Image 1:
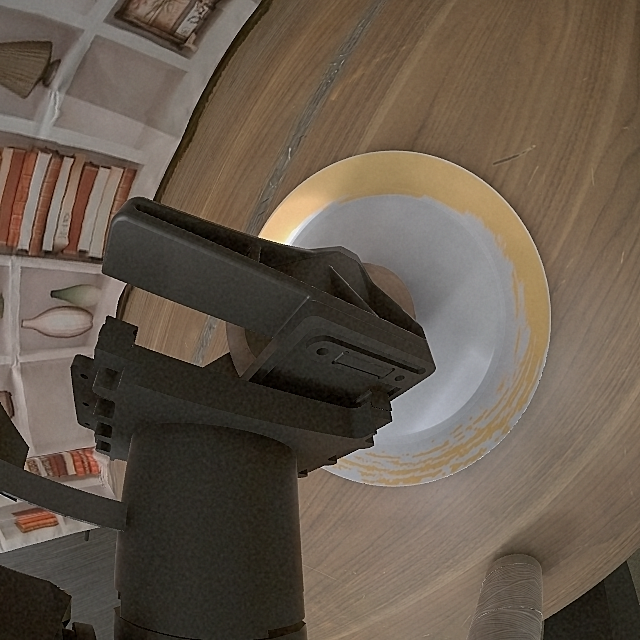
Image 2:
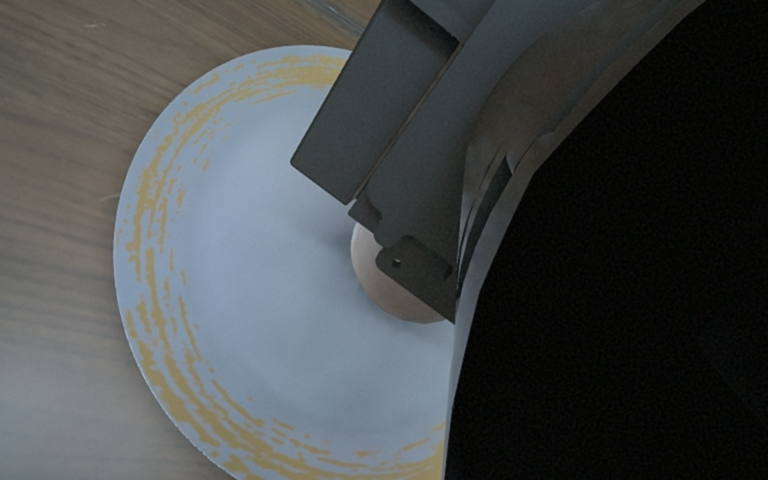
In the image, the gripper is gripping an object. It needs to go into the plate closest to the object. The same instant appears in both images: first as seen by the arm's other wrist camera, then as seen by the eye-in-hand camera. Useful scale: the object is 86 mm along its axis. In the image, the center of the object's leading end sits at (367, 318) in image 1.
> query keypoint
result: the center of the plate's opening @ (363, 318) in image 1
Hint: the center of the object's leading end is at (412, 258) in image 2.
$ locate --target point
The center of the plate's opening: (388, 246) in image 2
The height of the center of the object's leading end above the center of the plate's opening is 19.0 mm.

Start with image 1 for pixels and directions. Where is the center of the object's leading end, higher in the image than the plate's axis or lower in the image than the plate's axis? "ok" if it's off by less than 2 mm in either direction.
ok

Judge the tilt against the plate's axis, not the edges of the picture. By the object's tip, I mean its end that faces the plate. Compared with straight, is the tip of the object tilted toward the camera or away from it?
The tip is tilted 11° toward the camera.

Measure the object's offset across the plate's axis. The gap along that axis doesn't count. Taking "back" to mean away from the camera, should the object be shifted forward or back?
back

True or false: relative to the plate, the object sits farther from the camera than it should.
False
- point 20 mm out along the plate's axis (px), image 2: (407, 237)
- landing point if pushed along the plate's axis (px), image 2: (393, 265)
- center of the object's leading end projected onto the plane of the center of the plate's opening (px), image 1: (378, 318)

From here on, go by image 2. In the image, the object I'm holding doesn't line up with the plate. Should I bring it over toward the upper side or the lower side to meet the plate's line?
upper

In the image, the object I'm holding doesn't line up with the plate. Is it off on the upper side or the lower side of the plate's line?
lower
